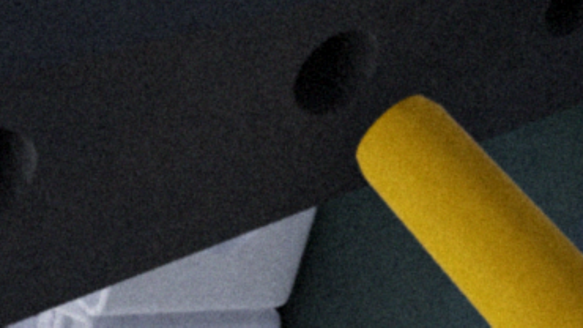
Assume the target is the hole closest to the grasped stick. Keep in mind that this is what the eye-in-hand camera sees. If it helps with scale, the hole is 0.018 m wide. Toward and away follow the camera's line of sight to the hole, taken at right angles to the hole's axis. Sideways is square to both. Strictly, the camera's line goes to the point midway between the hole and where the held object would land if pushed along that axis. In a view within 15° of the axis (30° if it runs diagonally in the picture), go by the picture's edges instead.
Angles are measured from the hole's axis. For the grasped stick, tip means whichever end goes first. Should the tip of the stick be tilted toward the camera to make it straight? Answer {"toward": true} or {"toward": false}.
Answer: {"toward": false}
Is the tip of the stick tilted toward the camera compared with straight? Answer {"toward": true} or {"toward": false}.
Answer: {"toward": true}
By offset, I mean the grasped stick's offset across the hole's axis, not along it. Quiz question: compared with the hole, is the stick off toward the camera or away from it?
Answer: Away from it
